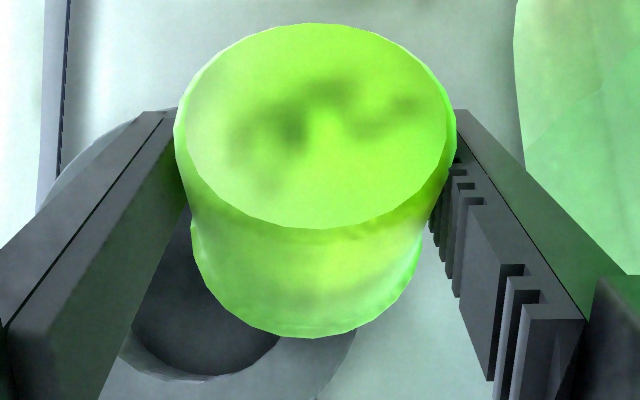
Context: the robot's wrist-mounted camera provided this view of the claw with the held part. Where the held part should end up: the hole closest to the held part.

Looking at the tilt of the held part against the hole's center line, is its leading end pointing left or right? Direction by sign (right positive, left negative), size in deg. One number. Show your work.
Leading end at [306, 230]
30 mm back along its center line: [301, 119]
If it were straight, that would be at [298, 191]
The difference has a component of 2.7 px right
At about 8.29 px/mm, that's 2.7 / 8.29 = 0.3 mm
Its tail end leans asin(0.3 / 30) = 1° that way, so its leading end points left
=> -1
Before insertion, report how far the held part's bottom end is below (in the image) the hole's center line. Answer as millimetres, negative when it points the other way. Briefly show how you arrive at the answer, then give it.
Leading end at [306, 230], hole at [192, 269]
Gap along the axis ≈ 5.7 mm
Pushed straight in, it lands at [307, 235]
Its miss has a component of 33.4 px up in the image
Scale that way ≈ 5.81 px/mm
Offset = 33.4 / 5.81 = 5.7 mm
=> -5.7
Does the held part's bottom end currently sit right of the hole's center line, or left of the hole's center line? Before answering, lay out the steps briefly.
Leading end at [306, 230], hole at [192, 269]
Gap along the axis ≈ 5.7 mm
Pushed straight in, it lands at [307, 235]
Its miss has a component of 114.3 px right
Scale that way ≈ 5.83 px/mm
Offset = 114.3 / 5.83 = 19.6 mm
=> Right
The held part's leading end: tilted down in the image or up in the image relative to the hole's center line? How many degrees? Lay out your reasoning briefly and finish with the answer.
Leading end at [306, 230]
30 mm back along its center line: [301, 119]
If it were straight, that would be at [298, 191]
The difference has a component of 75.7 px up in the image
At about 8.01 px/mm, that's 75.7 / 8.01 = 9.5 mm
Its tail end leans asin(9.5 / 30) = 18° that way, so its leading end points down in the image
=> 18 degrees down
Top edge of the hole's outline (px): [197, 161]
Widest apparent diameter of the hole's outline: 224 px
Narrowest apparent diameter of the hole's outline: 217 px
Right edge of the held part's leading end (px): [420, 230]
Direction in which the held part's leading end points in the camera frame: [0.00, 0.50, 0.87]
